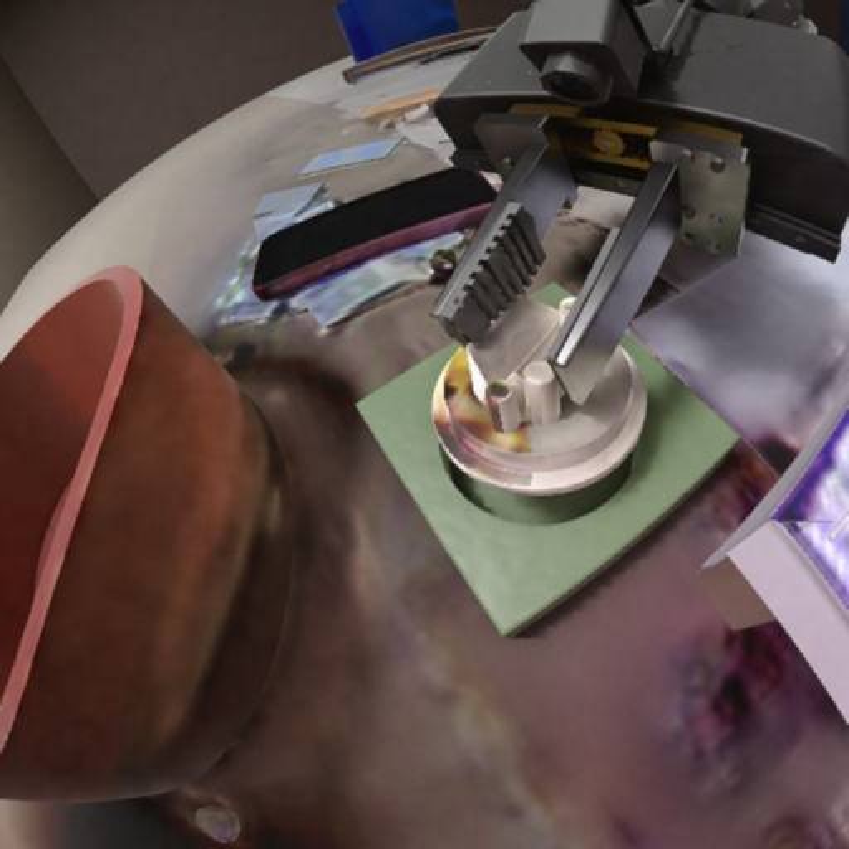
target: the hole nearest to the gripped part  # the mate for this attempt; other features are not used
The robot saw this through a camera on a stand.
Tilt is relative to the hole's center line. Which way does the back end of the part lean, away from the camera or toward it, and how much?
Away from the camera, 4 degrees.
